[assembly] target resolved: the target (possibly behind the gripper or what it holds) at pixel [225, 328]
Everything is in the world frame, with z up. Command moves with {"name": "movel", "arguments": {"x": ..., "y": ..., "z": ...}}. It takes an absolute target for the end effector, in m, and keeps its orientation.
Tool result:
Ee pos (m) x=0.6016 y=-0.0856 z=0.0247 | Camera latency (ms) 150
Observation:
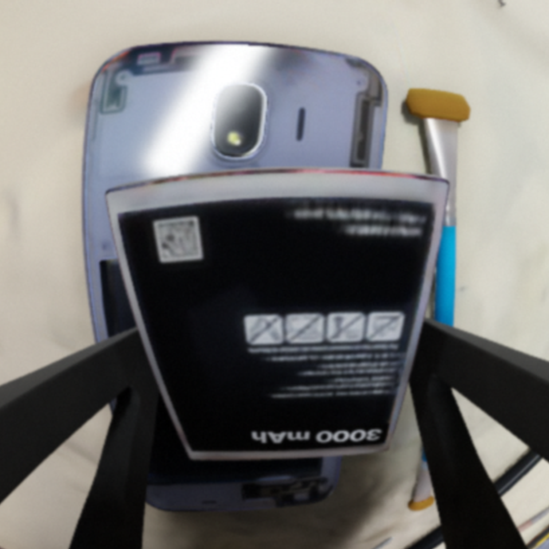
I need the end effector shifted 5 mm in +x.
{"name": "movel", "arguments": {"x": 0.6066, "y": -0.0856, "z": 0.0247}}
